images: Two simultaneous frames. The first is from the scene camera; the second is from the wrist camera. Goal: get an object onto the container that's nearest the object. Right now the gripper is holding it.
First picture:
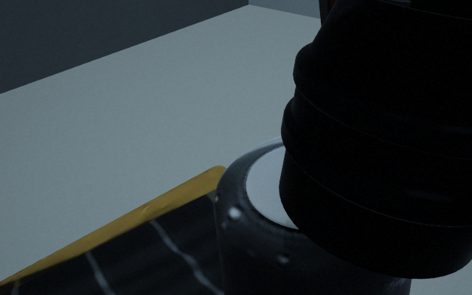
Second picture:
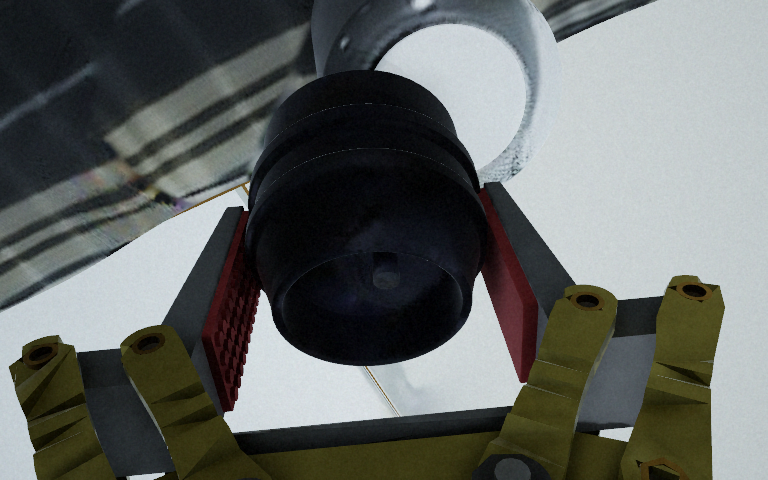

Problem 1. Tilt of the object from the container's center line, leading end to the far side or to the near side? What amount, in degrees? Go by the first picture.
6 degrees to the near side
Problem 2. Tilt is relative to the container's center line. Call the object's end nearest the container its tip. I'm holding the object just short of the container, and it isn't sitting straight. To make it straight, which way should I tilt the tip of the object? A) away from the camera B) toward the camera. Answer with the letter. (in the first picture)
A
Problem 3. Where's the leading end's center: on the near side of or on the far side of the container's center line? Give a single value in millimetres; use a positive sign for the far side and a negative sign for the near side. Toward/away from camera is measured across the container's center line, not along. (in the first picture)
-20.3
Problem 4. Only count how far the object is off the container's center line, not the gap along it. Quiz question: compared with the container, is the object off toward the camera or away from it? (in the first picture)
Toward it
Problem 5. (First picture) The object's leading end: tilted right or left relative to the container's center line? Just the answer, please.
Left
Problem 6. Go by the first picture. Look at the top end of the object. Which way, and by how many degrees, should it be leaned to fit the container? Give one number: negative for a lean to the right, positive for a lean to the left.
+12°
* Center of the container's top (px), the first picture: [310, 179]
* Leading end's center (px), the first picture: [372, 202]
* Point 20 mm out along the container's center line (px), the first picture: [310, 136]
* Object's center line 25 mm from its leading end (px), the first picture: [398, 133]
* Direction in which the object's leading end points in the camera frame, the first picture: [-0.10, 0.85, 0.52]
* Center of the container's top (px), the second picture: [445, 106]
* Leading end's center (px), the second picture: [361, 154]
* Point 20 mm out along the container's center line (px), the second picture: [455, 131]
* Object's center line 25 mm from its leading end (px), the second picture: [365, 210]
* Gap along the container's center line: 9.4 mm
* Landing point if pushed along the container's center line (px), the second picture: [361, 141]
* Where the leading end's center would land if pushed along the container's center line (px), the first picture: [370, 223]
